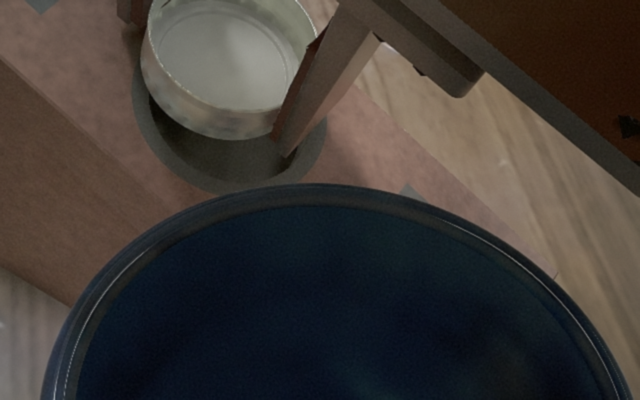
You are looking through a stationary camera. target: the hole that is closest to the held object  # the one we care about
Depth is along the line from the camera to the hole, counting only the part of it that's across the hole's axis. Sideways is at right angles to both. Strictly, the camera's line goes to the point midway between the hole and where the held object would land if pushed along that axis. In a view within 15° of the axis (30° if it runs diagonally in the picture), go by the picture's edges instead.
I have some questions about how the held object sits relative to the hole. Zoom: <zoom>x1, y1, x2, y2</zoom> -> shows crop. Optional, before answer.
<zoom>20, 0, 350, 330</zoom>
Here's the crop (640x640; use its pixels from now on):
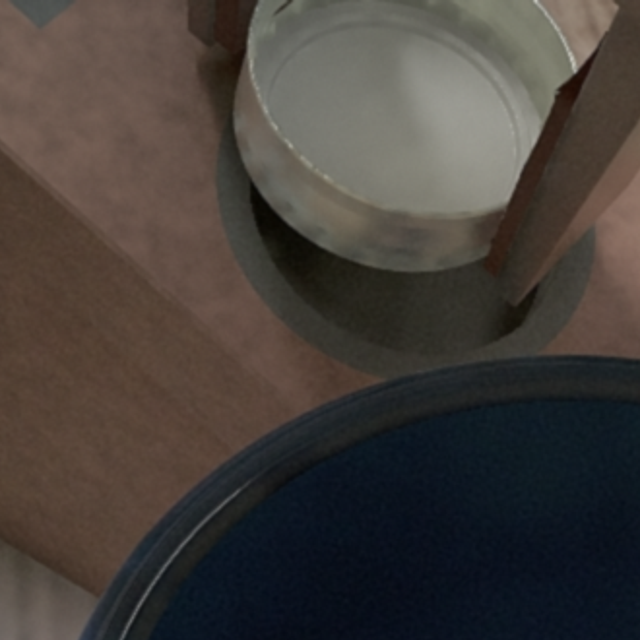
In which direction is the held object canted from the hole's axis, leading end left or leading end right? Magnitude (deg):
Right, 6.4 deg
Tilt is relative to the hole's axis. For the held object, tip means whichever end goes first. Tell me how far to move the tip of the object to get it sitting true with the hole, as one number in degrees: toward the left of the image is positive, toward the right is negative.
6.4°
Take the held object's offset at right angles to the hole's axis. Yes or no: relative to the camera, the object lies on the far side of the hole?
Yes
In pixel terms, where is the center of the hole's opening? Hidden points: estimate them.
(413, 199)
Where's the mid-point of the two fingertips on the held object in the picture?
(412, 103)
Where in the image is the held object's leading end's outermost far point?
(464, 34)
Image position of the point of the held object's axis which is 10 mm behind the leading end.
(412, 87)
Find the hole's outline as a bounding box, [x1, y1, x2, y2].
[249, 53, 565, 354]
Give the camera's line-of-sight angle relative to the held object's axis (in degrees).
36.3 deg
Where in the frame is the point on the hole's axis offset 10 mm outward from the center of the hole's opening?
(439, 162)
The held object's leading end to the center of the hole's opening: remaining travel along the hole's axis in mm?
3.6 mm
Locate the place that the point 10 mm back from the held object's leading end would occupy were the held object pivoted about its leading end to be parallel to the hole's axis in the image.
(418, 95)
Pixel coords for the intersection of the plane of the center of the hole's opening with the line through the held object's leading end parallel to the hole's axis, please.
(383, 149)
